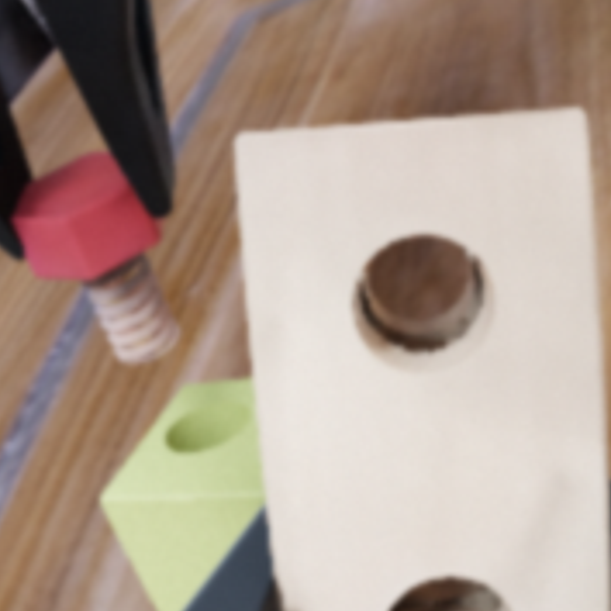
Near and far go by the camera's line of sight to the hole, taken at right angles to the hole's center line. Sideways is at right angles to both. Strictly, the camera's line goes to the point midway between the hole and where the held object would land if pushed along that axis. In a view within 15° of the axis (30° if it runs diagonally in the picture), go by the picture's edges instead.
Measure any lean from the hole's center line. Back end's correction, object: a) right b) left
a
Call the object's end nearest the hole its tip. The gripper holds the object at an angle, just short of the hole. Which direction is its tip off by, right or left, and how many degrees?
Right, 2.2 degrees
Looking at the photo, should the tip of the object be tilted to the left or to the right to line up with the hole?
To the left.
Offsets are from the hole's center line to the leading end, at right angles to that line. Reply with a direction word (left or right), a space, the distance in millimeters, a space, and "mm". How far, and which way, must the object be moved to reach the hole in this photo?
right 3.9 mm
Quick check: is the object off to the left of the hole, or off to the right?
It's off to the left.
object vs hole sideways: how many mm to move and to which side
3.9 mm, right
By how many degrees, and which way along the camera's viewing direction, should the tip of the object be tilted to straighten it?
7.8° toward the camera
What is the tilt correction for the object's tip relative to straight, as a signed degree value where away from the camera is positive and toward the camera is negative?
-7.8°
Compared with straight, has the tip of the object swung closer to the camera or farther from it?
farther
